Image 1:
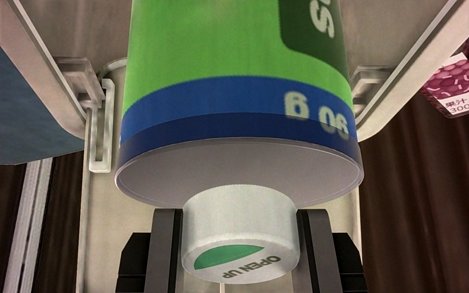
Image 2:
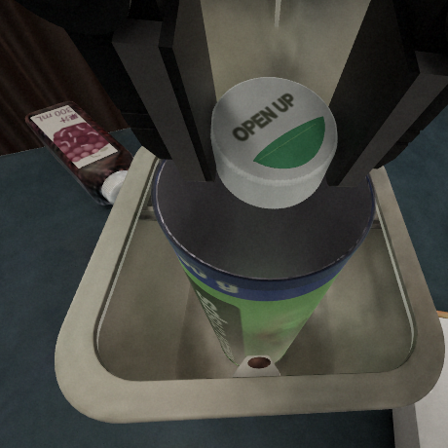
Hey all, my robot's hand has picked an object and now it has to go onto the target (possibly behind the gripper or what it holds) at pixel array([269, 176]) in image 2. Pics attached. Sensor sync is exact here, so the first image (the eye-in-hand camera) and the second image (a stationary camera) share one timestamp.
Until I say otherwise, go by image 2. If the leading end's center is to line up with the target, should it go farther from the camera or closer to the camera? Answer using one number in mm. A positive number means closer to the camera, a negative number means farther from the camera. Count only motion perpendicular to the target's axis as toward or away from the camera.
-0.1
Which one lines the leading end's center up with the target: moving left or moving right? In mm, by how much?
0.2 mm left
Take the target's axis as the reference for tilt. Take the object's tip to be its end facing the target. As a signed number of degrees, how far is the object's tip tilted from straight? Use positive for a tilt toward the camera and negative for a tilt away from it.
-16°
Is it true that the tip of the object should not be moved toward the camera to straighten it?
No
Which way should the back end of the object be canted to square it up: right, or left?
It should be canted left.
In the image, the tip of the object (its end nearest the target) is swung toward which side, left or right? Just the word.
left
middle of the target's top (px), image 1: [239, 188]
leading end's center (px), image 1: [238, 214]
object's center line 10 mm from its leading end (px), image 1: [239, 249]
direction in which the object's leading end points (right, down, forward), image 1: [-0.02, -0.79, 0.61]
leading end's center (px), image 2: [271, 158]
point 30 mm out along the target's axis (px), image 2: [277, 75]
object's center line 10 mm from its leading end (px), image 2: [274, 135]
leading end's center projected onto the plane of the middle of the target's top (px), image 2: [269, 176]
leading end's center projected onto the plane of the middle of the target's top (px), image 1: [238, 188]
